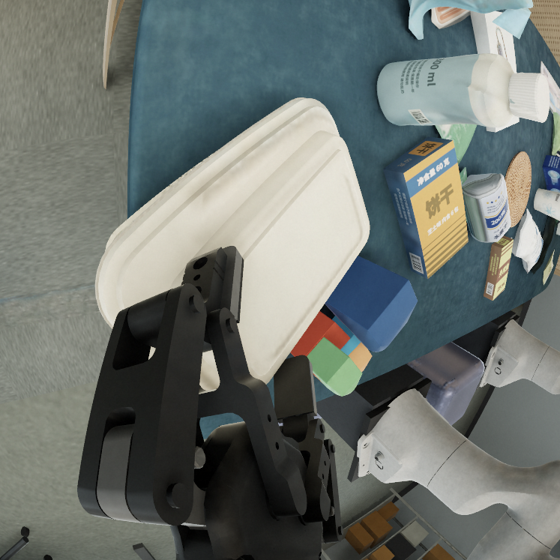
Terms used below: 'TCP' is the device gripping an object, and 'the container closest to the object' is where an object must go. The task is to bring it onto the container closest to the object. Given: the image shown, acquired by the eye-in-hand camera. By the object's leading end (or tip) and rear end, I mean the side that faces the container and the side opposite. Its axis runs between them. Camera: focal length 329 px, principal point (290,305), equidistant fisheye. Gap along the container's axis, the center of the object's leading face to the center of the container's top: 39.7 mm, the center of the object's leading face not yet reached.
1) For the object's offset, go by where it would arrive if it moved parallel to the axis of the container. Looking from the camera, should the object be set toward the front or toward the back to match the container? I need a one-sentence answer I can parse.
It should be set toward the back.

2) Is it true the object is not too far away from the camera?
Yes

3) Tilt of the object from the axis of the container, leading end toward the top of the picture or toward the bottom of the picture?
down

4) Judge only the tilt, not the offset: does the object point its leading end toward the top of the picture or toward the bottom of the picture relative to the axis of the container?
down

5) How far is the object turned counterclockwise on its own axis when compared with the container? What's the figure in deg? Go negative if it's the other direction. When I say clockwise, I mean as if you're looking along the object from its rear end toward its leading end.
-2.9

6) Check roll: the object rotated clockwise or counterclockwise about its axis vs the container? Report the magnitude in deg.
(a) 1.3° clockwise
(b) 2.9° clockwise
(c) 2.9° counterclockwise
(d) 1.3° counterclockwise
b

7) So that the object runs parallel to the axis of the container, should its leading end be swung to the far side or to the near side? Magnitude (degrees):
10.8° to the far side

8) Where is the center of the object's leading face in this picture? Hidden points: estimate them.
(263,240)

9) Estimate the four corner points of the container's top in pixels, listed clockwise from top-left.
(88,252), (307,96), (356,215), (191,356)

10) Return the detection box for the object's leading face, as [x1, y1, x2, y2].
[95, 98, 352, 403]

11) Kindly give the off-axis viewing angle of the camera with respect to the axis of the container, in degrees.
28.1

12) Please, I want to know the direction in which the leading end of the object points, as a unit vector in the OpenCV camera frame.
[-0.75, -0.22, 0.62]

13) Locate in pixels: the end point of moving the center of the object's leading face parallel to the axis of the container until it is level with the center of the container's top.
(237,226)

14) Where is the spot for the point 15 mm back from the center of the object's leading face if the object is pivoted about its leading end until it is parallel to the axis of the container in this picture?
(276,247)
